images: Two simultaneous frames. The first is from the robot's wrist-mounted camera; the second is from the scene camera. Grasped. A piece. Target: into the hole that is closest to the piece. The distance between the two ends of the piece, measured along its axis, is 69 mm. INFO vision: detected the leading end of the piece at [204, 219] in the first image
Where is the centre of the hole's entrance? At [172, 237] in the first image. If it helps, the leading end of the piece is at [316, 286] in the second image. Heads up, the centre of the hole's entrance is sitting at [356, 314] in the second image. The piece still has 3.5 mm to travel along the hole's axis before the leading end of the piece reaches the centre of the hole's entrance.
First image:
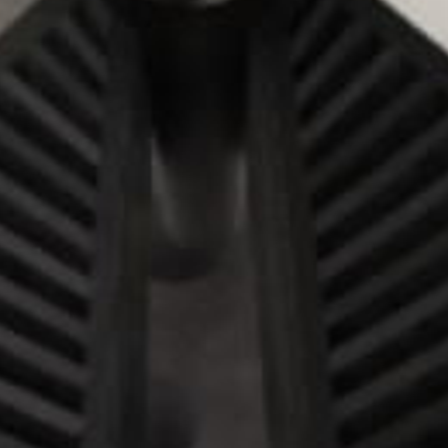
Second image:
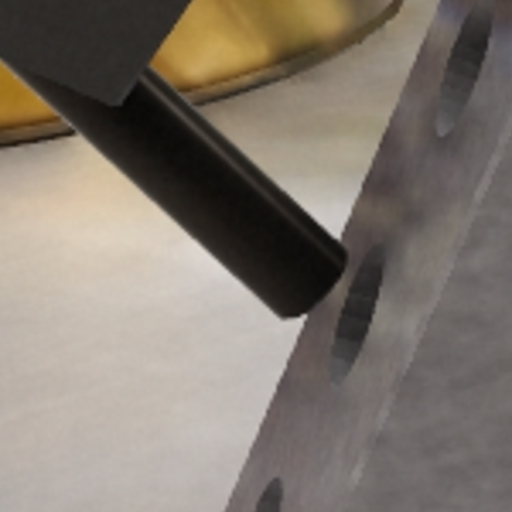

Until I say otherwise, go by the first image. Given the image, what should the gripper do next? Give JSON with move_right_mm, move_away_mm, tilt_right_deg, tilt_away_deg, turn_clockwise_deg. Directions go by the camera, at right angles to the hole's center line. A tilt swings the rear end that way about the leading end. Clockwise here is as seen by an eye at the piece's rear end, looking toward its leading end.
{"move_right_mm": -3.3, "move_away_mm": 0.2, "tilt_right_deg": 2, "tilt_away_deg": 25, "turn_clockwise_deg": 0}
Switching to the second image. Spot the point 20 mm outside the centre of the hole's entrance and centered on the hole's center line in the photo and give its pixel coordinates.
[139, 244]
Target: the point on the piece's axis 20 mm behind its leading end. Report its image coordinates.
[154, 137]
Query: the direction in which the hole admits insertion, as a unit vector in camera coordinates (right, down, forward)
[0.95, 0.31, 0.08]
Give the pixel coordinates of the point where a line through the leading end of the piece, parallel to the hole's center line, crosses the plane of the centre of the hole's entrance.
[353, 298]
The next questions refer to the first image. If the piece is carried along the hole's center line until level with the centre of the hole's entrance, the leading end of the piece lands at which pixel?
[202, 240]
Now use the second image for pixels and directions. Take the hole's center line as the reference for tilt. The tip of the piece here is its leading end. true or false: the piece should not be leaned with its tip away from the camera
true
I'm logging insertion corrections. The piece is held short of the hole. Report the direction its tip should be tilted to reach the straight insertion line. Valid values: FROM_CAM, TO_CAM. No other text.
TO_CAM
